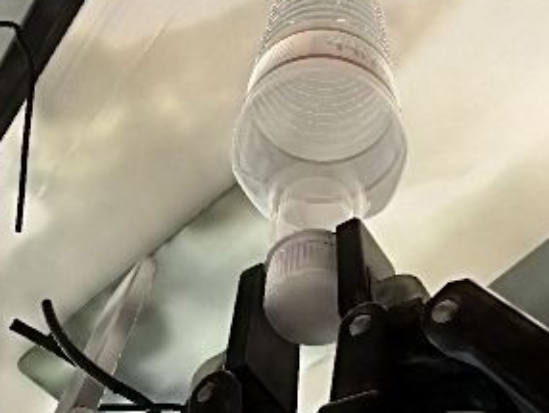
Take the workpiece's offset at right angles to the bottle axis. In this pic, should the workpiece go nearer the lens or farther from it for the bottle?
Nearer
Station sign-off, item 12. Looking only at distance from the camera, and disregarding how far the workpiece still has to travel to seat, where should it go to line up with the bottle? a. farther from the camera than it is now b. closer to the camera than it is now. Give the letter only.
b
